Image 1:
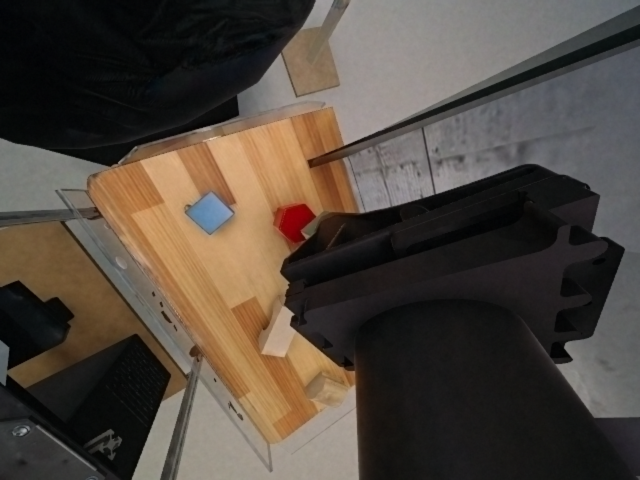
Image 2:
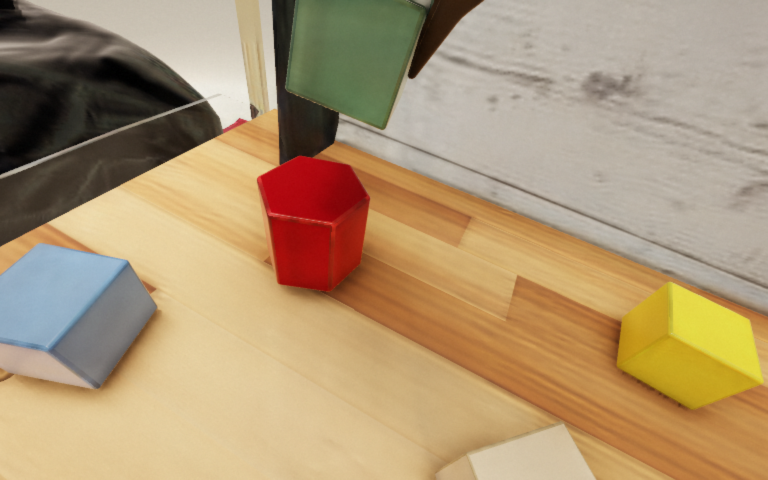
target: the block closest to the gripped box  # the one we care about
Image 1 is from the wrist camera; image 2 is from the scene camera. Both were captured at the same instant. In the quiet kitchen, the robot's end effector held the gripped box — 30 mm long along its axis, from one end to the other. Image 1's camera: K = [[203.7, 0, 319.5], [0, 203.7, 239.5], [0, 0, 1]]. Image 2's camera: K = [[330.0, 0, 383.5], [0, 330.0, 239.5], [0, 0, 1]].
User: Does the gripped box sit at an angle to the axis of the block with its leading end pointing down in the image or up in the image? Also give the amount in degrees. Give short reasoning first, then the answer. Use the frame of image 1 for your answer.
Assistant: Leading end at [320, 232]
10 mm back along its center line: [326, 235]
If it were straight, that would be at [324, 234]
The difference has a component of 0.2 px down in the image
At about 1.18 px/mm, that's 0.2 / 1.18 = 0.2 mm
Its rear end leans asin(0.2 / 10) = 1° that way, so its leading end points up in the image
So: Up, 1°

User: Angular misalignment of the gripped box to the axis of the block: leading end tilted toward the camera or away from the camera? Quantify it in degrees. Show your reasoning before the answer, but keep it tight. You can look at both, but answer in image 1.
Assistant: If it were straight, the gripped box would be seen about 23° from end-on
It's seen about 33° from end-on
Its rear end leans 33 - 23 = 10° away from the camera, so its leading end points toward the camera
So: Toward, 10°

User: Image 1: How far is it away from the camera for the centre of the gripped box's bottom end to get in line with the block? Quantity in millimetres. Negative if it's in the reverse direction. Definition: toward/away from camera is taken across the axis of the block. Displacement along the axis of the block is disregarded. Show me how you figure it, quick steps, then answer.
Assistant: Image 1: leading end at [320, 232], block at [299, 223]
Image 2: leading end at [348, 96], block at [313, 186]
Let g be the gap along the axis, d the offset away from image 1's camera, and s the offset downward in image 1
s ≈ 0.7 mm
In image 1 it looks 20.0 mm out along the axis: 0.29 g + 0.96 d - 0.01 s = 20.0
In image 2 it looks 27.4 mm out along the axis: 0.79 g + 0.12 d - 0.61 s = 27.4
Solving: g = 33.6 mm, d = 10.7 mm
So: -10.7
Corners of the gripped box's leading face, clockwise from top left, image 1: [299, 230], [324, 209], [338, 234], [316, 254]
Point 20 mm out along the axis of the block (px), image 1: [305, 226]
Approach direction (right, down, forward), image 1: [-0.37, -0.17, 0.91]
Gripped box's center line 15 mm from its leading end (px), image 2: [361, 43]
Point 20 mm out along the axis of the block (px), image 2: [313, 137]
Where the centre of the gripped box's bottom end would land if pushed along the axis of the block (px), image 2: [342, 184]
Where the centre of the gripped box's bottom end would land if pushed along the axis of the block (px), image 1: [308, 228]

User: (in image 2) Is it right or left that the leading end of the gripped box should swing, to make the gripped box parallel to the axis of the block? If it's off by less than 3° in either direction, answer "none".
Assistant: Right

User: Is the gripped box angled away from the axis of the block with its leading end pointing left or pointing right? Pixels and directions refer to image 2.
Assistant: Left

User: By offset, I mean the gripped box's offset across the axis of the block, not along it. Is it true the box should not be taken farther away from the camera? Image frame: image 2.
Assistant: Yes

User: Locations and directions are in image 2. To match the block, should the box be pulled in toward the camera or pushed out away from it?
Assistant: Pulled in
